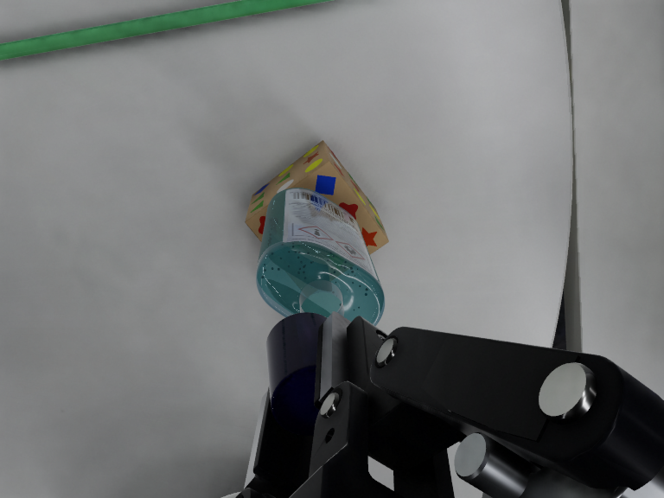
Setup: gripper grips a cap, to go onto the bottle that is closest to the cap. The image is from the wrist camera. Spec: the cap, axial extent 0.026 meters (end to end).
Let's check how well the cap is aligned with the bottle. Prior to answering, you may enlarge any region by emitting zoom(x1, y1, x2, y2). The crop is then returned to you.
zoom(220, 230, 400, 410)
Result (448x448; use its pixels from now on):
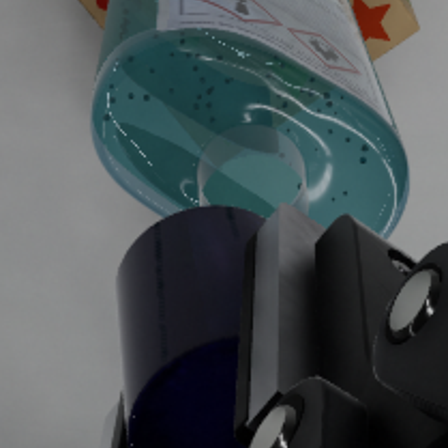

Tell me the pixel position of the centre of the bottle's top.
(249, 175)

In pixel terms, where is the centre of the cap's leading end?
(208, 283)

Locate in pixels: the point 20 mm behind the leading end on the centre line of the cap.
(230, 391)

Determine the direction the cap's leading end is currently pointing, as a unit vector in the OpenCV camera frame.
[-0.16, -0.42, 0.89]

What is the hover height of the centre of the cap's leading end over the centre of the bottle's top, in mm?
32 mm

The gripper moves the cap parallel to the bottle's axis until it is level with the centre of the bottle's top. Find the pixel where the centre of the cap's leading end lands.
(203, 168)

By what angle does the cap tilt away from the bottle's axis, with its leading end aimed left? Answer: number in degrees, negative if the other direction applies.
5

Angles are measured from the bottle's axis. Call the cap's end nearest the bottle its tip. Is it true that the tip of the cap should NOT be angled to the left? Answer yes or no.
yes

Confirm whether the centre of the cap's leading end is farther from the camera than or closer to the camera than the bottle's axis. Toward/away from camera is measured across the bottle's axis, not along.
closer

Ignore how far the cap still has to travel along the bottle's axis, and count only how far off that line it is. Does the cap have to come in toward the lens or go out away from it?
out

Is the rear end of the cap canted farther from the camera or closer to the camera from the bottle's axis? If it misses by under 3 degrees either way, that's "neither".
farther
